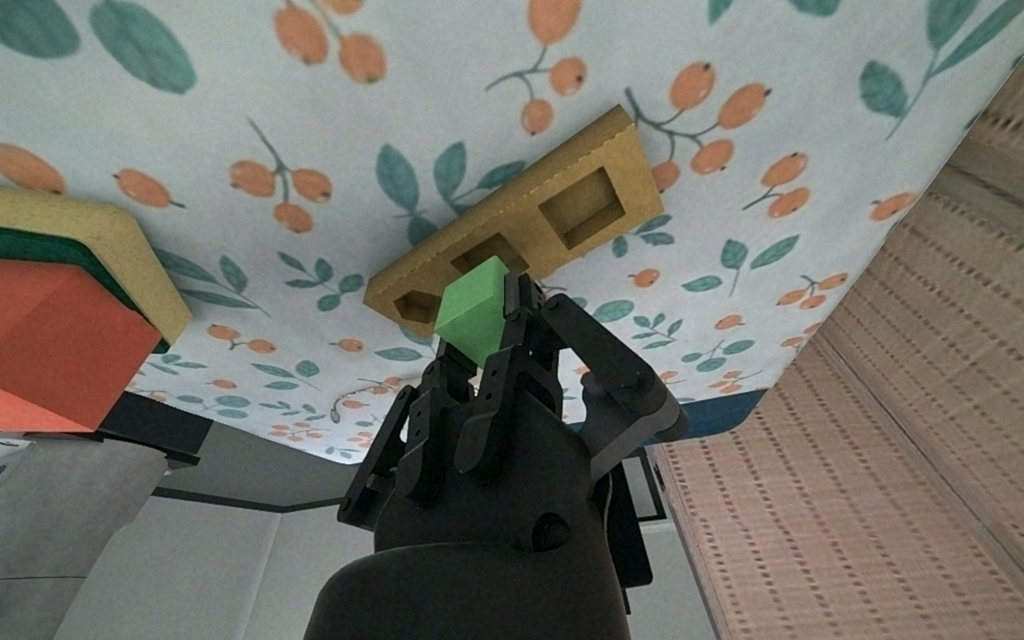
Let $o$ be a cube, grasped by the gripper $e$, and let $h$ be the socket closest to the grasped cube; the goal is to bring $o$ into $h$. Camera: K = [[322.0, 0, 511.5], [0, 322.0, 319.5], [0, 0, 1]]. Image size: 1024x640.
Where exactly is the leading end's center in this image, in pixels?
(489, 293)
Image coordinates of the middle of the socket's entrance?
(491, 266)
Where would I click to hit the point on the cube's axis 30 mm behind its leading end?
(487, 327)
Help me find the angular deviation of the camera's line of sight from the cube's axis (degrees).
35.4 deg
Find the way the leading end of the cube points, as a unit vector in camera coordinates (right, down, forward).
[-0.01, -0.64, 0.77]
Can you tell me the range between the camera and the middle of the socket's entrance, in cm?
21.1 cm
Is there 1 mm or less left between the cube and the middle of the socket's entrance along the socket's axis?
No
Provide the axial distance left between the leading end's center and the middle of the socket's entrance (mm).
26.4 mm
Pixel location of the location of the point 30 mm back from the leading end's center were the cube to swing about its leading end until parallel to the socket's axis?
(491, 334)
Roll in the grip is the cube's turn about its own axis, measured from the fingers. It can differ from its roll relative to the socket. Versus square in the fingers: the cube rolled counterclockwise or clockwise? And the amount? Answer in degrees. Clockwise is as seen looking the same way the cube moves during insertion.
Clockwise, 1.7 deg
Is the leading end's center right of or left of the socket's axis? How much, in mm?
Left, 2.1 mm
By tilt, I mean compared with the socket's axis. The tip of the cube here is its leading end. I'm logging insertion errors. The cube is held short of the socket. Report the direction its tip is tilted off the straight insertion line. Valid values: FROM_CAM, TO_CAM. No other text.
FROM_CAM
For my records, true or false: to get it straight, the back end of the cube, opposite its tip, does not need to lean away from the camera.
False
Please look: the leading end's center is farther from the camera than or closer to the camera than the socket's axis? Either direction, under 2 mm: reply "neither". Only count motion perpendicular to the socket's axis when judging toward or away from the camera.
Closer
